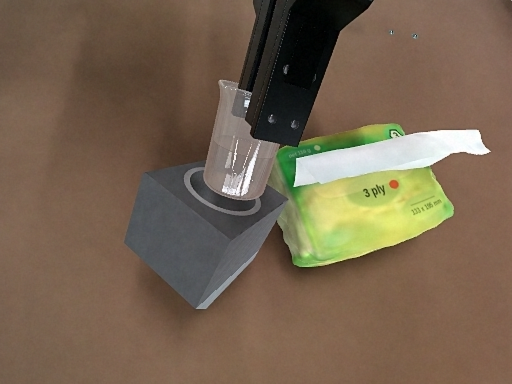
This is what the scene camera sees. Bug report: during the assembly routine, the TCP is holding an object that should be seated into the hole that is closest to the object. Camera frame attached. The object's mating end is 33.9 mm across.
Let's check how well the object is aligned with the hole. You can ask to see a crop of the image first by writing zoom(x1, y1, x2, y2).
zoom(180, 110, 340, 270)
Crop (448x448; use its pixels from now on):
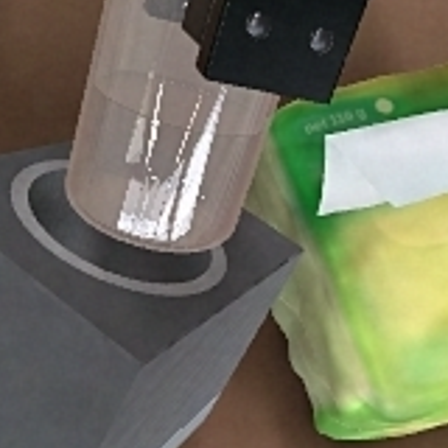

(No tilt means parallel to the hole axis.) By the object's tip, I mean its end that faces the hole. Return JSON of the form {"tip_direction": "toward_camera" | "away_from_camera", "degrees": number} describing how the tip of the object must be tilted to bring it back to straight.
{"tip_direction": "away_from_camera", "degrees": 2.2}

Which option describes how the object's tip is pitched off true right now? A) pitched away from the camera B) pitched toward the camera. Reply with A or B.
B

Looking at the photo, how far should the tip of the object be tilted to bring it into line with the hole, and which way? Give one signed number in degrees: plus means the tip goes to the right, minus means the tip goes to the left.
-8.4°

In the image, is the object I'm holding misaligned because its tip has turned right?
Yes

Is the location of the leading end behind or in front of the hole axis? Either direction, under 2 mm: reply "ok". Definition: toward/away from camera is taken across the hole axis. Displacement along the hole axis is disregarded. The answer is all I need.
ok

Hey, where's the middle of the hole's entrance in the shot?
(123, 221)

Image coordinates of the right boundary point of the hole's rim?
(211, 261)

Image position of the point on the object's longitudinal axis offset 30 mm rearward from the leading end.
(188, 67)

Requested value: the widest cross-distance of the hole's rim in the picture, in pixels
197 px

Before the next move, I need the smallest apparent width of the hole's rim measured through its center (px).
92 px

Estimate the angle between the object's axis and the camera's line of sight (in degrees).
65.7 degrees

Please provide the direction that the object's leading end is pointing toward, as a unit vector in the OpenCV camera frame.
[-0.28, 0.87, 0.41]

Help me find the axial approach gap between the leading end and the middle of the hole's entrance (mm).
3.6 mm

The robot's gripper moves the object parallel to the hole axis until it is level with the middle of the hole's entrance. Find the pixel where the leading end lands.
(141, 230)

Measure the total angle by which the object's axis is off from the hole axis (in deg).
8.7 degrees
